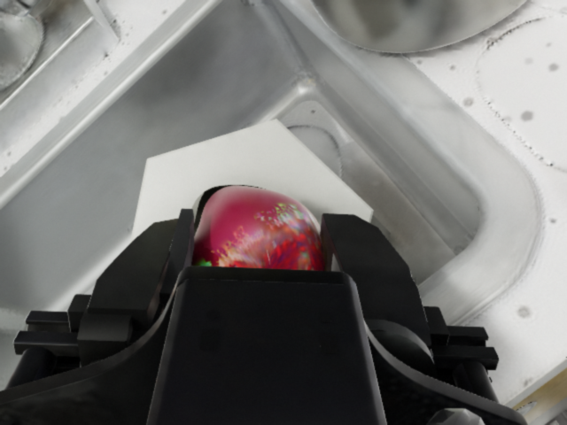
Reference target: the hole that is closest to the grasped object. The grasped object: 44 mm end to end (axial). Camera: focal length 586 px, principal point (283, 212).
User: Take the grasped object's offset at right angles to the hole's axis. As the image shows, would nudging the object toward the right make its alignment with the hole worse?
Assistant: Yes

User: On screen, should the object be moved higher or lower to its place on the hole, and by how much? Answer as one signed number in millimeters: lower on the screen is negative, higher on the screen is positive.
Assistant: -1.1 mm

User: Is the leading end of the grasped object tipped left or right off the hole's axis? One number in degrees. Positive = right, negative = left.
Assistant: -1

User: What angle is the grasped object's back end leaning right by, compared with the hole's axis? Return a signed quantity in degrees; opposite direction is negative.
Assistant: 1
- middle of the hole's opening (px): (247, 249)
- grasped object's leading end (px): (257, 247)
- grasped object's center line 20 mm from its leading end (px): (257, 259)
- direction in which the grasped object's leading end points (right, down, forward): [-0.04, -0.11, 0.99]
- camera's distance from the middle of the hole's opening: 18.7 cm
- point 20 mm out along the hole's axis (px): (244, 263)

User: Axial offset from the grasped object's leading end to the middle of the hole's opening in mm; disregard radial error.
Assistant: Can't tell exactly when looking along the axis: roughly 0 to 9 mm. A side view would help.
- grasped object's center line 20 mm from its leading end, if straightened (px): (256, 260)
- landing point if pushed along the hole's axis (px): (257, 245)
